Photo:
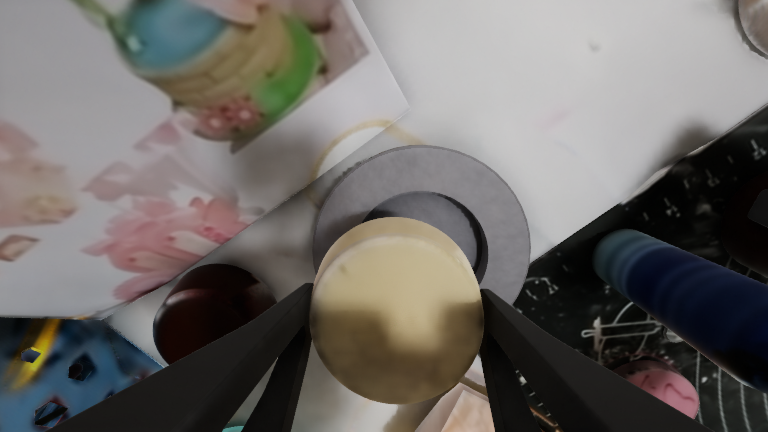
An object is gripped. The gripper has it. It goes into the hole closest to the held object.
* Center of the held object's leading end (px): (395, 296)
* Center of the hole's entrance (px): (419, 256)
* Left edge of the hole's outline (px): (353, 261)
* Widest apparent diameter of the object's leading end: 163 px
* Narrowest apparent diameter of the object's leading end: 156 px
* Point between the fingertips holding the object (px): (395, 299)
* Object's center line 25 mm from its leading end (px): (395, 320)
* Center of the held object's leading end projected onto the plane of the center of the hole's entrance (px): (395, 264)
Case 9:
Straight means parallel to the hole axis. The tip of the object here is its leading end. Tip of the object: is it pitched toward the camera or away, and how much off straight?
Away, 10°
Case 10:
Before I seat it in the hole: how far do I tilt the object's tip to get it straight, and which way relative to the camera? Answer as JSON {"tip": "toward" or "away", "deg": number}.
{"tip": "toward", "deg": 10}
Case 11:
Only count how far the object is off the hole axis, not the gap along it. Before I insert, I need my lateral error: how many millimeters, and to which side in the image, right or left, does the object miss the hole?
12 mm, left
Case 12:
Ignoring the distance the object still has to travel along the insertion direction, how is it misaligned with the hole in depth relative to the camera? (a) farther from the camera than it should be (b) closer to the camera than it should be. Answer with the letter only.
a
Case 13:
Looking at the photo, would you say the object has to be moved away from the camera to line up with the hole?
No
